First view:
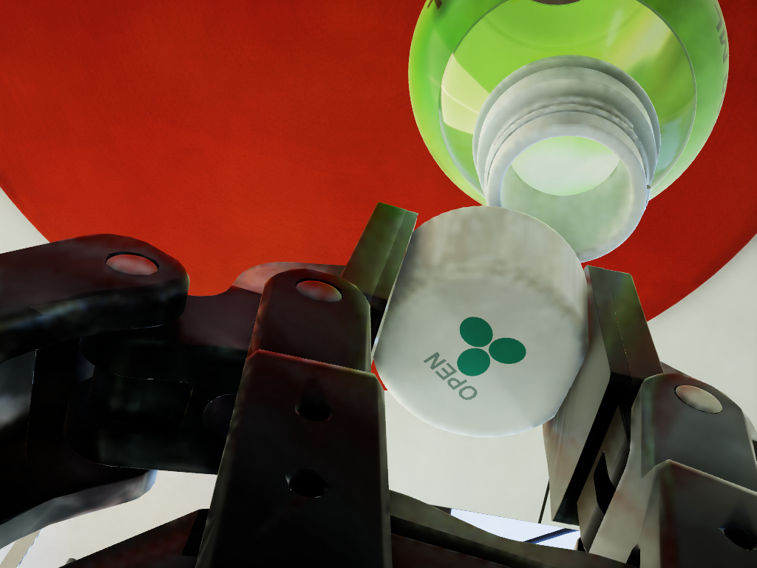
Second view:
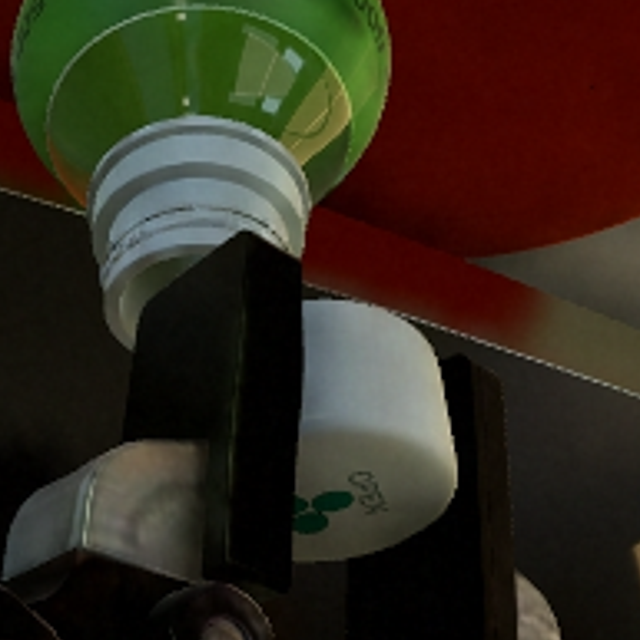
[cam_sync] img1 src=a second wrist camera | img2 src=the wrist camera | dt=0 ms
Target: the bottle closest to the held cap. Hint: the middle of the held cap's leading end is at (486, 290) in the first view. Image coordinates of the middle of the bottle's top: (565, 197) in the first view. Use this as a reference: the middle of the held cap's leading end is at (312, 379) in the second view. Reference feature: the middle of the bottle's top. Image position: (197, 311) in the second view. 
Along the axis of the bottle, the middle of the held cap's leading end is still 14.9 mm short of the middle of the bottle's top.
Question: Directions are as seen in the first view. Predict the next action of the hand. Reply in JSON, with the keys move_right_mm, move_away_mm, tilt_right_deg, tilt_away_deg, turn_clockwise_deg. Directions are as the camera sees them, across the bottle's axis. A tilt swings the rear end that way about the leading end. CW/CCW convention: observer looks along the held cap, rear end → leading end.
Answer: {"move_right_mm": 11.4, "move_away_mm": -8.8, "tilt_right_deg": 0, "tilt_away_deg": 0, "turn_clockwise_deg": 0}
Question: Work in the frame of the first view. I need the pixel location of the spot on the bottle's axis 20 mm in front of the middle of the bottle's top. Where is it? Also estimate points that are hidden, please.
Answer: (566, 261)
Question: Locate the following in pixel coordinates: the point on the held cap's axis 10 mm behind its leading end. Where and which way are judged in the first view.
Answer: (481, 328)
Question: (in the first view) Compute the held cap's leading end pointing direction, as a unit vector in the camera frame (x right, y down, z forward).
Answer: [0.17, -0.53, 0.83]
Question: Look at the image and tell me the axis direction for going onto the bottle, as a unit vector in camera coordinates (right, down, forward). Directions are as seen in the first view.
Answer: [0.16, -0.52, 0.84]
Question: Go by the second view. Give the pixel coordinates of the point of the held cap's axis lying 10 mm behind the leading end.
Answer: (319, 448)
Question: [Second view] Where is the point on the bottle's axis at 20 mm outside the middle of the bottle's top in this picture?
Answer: (197, 435)
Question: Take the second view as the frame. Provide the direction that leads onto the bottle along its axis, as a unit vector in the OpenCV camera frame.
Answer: [-0.08, -0.80, 0.59]
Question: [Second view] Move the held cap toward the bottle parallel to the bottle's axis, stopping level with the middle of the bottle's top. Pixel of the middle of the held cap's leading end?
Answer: (304, 289)
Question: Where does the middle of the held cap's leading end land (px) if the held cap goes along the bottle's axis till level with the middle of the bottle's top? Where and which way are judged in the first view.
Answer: (491, 242)
